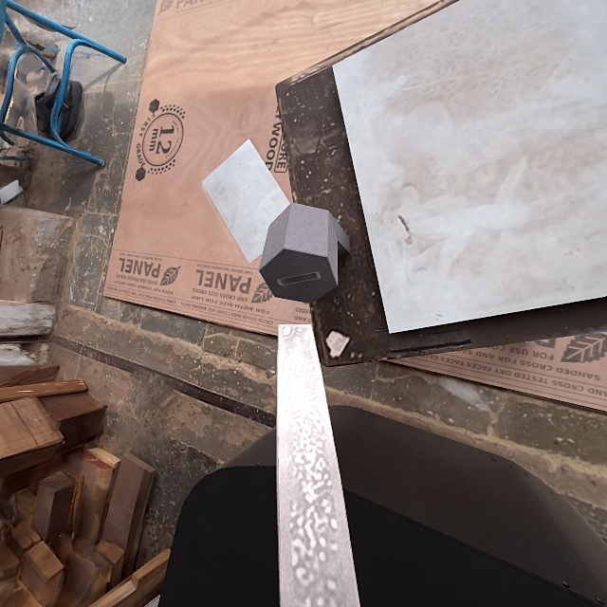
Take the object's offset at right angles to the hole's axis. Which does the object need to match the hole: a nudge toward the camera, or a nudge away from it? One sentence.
It needs a nudge toward the camera.
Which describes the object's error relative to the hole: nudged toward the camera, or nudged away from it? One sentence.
It's nudged away from the camera.
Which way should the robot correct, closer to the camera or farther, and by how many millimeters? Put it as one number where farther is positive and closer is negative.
-6 mm
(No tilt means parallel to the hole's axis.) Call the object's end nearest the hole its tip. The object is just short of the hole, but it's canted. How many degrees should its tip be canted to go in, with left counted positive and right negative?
-10°
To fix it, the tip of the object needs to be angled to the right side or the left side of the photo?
It needs to be angled to the right side.
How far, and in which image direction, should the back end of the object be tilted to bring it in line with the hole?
10° to the left
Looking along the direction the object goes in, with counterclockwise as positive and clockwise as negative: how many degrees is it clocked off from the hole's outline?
-27°
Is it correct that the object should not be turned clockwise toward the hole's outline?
Yes
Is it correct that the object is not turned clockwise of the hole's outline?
No
